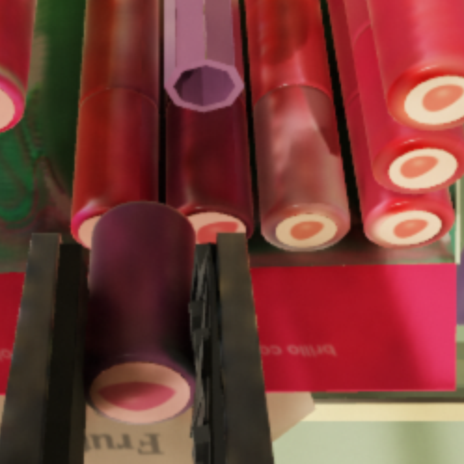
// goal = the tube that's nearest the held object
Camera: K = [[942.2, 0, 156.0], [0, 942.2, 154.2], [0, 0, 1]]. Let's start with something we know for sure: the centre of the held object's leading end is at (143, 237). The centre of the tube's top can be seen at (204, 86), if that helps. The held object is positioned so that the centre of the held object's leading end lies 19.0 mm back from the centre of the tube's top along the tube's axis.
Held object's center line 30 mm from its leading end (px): (140, 392)

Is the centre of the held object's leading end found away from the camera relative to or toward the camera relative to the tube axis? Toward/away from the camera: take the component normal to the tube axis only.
Away

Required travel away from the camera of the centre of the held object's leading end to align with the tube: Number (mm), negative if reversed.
-15
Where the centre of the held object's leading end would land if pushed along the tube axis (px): (145, 144)

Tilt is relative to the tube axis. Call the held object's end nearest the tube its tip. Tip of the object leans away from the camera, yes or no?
Yes
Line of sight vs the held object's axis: 45.2°
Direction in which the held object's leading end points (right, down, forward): [0.01, -0.64, 0.76]

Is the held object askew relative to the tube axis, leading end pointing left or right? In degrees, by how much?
0.0°
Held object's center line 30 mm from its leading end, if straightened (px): (141, 415)
